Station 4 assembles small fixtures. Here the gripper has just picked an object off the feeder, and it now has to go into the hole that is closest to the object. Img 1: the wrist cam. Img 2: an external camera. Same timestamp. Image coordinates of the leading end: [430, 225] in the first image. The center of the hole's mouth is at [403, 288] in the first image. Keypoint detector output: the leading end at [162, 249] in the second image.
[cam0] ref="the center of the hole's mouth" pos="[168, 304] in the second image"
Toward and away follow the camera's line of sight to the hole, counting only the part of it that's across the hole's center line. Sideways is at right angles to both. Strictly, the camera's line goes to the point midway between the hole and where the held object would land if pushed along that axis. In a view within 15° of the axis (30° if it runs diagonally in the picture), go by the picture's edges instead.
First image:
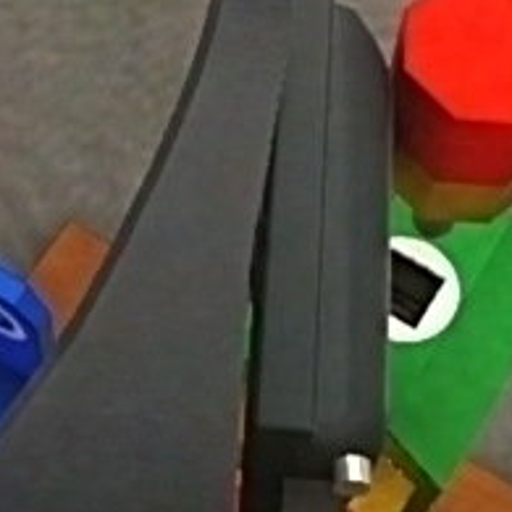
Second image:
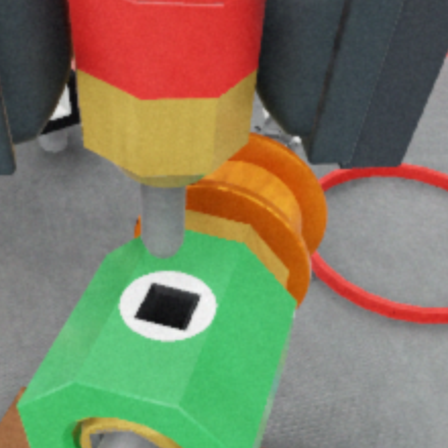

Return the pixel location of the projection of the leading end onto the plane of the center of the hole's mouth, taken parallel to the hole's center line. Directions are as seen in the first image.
[412, 268]
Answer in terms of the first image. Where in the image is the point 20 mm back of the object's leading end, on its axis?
[460, 136]
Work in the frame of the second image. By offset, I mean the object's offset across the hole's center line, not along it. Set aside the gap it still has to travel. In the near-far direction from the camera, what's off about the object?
It's too near the camera.
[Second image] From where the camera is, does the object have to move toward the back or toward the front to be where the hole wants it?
back
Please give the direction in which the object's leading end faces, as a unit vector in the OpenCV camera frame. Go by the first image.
[-0.11, 0.51, 0.85]
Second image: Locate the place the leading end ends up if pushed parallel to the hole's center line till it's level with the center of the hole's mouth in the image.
[164, 319]
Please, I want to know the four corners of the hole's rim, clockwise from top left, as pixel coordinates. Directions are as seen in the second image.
[153, 282], [199, 294], [183, 328], [136, 315]
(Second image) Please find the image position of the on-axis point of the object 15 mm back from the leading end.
[163, 142]
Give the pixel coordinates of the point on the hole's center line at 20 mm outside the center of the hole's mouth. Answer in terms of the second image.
[166, 183]
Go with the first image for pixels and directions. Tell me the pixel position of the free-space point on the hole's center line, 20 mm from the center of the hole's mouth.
[433, 217]
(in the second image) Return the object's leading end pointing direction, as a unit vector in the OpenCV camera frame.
[-0.15, 0.60, 0.79]
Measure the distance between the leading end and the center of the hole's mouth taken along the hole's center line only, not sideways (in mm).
12
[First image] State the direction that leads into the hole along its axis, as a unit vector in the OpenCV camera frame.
[-0.12, 0.49, 0.86]
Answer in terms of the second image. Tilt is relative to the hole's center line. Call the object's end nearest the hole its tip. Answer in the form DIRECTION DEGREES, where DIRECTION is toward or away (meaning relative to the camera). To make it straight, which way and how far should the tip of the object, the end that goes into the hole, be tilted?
toward 2
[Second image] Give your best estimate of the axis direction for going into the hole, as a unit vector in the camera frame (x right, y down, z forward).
[-0.12, 0.62, 0.77]
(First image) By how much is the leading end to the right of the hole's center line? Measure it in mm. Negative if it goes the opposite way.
0
